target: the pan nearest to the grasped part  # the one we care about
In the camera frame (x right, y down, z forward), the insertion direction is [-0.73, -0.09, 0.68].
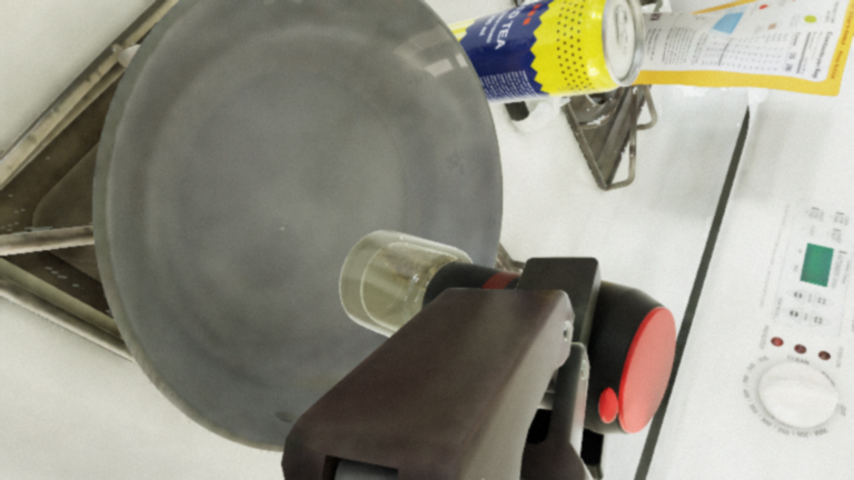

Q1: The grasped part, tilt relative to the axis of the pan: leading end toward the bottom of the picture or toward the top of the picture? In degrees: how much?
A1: up, 5°

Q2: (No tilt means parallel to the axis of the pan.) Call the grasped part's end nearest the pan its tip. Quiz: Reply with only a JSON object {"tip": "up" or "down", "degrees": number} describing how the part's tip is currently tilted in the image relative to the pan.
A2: {"tip": "up", "degrees": 5}

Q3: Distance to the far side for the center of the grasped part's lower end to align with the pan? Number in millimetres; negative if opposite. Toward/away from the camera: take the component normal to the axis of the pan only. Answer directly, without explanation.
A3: -7
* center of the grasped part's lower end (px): (376, 276)
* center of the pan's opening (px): (367, 213)
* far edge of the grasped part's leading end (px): (408, 279)
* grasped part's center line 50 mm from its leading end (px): (463, 306)
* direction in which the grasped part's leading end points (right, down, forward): [-0.72, -0.18, 0.67]
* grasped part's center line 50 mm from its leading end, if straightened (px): (465, 294)
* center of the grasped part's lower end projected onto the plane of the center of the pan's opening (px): (370, 275)
